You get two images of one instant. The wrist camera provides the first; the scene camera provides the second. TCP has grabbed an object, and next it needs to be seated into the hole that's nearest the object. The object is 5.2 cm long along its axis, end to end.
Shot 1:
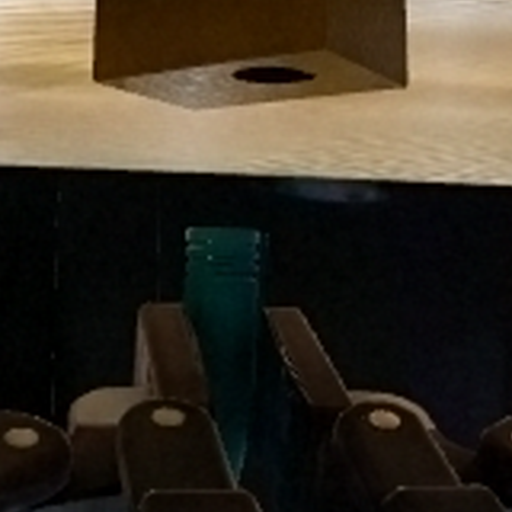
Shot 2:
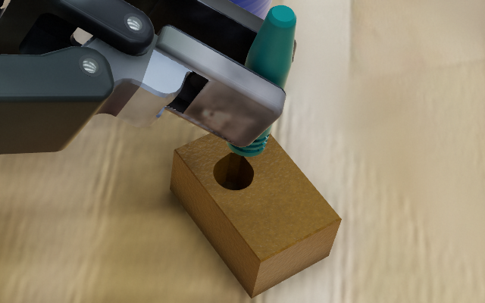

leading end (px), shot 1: [227, 228]
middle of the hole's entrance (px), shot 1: [274, 75]
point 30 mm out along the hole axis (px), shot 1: [271, 254]
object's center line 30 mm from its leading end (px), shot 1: [217, 408]
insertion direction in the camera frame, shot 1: [0.05, -0.99, 0.09]
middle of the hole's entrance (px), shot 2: [233, 171]
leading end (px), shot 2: [246, 138]
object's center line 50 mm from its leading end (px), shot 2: [282, 17]
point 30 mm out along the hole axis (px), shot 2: [245, 109]
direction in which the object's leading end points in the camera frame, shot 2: [-0.18, 0.59, 0.79]
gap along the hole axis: 25.8 mm
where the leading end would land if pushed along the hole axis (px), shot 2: [235, 190]
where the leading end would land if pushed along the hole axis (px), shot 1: [230, 75]

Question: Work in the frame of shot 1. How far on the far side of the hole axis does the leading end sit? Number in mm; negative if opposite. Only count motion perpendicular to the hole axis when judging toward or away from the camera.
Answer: 0.4

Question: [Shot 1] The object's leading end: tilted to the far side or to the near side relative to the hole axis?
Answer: near side

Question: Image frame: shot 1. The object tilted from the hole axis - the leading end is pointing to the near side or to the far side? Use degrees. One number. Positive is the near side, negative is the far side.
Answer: 3

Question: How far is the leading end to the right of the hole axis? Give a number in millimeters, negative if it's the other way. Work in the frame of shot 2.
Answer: 1.7

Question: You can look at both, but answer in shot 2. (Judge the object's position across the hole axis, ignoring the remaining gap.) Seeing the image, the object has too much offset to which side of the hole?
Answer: The right

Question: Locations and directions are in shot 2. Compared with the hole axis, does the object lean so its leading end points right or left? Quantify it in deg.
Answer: left, 3°
